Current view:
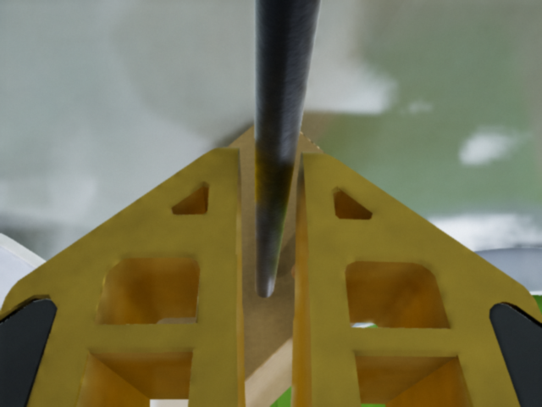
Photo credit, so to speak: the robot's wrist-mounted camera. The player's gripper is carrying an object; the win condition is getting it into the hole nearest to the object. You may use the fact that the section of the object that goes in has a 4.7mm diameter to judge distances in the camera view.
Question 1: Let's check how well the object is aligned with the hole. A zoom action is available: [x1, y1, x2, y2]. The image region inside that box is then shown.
[160, 210, 340, 390]
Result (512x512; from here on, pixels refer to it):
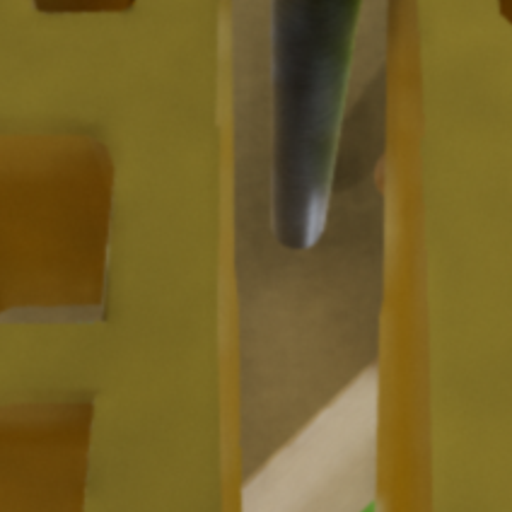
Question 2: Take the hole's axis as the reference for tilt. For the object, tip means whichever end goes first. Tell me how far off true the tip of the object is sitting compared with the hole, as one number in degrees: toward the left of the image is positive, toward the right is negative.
8°
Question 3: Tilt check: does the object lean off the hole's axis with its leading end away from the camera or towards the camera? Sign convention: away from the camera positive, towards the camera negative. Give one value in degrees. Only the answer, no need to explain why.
4
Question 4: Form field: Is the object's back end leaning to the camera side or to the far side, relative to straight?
The back end leans 4° to the camera side.
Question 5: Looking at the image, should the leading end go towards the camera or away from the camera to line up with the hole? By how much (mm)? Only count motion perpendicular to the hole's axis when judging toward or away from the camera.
away, 2.4 mm
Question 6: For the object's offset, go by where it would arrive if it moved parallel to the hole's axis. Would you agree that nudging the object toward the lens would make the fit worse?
Yes
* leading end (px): [297, 226]
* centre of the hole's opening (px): [406, 173]
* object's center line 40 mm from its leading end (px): [311, 46]
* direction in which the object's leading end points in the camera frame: [-0.03, 0.41, 0.91]
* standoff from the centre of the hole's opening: 2.3 mm
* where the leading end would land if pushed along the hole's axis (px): [300, 235]
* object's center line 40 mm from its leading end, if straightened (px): [215, 29]
